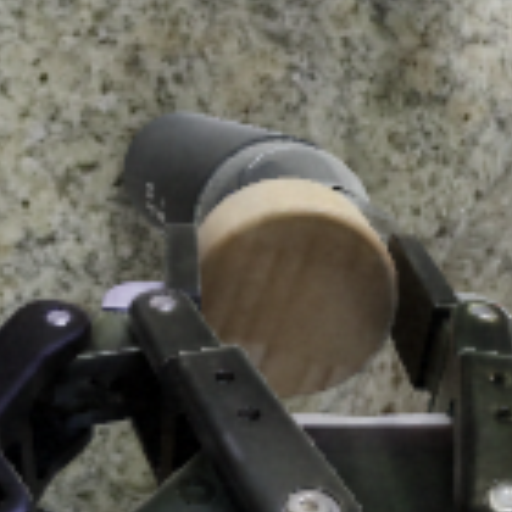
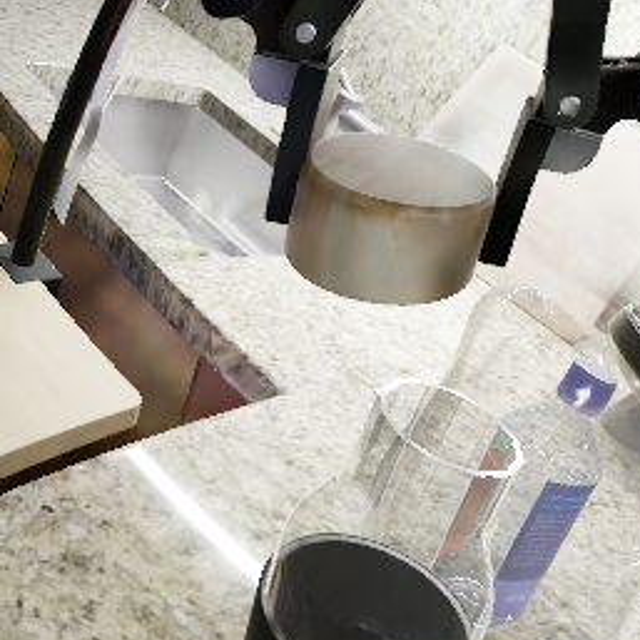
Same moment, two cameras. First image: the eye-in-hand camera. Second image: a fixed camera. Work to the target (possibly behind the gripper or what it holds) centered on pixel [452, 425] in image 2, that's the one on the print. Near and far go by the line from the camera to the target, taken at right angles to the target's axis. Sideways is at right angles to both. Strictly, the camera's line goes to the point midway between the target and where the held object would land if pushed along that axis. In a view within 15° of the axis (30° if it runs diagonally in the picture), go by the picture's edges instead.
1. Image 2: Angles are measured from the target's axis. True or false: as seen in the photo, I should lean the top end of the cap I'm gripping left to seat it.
False
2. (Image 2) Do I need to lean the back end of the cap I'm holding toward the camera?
No.
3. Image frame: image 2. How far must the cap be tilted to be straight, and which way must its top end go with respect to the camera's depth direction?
10 degrees, top end away from the camera
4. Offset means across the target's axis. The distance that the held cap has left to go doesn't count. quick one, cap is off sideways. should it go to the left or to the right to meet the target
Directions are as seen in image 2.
to the right
